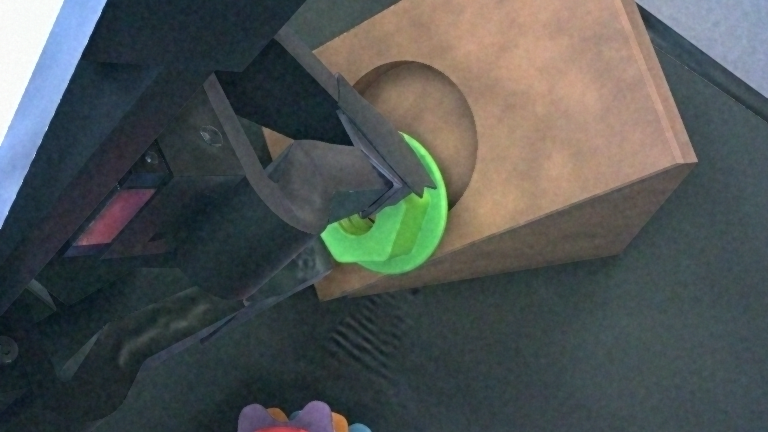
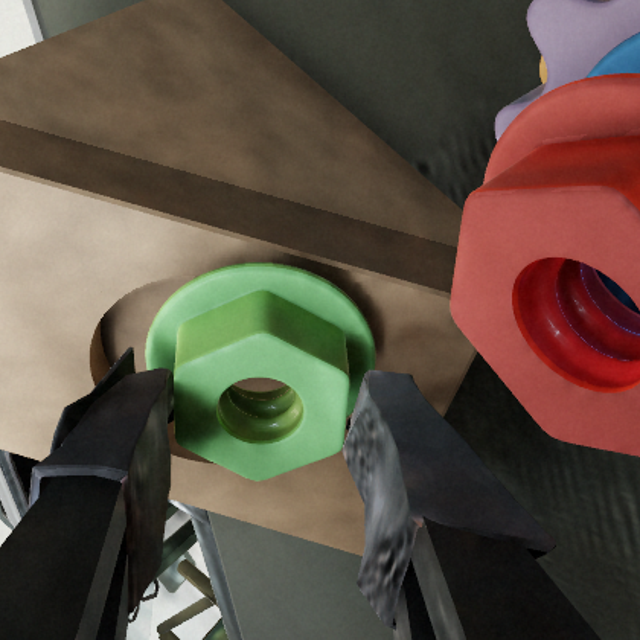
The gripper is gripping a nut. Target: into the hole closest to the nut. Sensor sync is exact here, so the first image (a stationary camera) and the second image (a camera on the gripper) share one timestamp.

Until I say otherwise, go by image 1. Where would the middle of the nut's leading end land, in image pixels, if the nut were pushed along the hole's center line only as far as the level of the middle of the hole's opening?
[396, 199]
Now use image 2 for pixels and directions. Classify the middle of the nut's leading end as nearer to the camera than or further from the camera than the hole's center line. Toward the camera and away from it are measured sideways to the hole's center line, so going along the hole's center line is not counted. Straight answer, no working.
nearer
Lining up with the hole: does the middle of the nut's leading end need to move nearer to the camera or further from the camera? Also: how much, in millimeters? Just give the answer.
11.0 mm further
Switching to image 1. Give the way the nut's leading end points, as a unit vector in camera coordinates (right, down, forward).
[0.57, -0.16, 0.81]
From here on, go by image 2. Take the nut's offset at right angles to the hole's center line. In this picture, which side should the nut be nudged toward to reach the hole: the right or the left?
It should be nudged toward the left.
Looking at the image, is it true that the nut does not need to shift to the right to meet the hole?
Yes
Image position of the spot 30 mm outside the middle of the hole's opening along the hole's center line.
[177, 519]
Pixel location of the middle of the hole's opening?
[207, 375]
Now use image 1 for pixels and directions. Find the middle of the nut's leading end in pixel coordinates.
[386, 200]
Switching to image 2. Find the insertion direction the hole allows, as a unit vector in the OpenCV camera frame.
[0.19, -0.52, 0.84]
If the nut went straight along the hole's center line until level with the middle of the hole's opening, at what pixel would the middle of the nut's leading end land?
[262, 333]
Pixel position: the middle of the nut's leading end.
[259, 354]
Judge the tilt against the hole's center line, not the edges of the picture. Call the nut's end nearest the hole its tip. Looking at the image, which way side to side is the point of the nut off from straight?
Left
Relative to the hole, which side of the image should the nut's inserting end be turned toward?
Right
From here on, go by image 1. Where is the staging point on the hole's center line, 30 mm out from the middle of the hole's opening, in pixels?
[330, 145]
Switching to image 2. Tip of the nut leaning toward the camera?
No
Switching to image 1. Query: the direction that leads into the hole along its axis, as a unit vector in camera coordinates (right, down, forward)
[0.51, -0.07, 0.86]
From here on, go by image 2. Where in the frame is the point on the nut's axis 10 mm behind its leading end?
[259, 397]
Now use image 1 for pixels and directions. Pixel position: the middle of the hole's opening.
[401, 144]
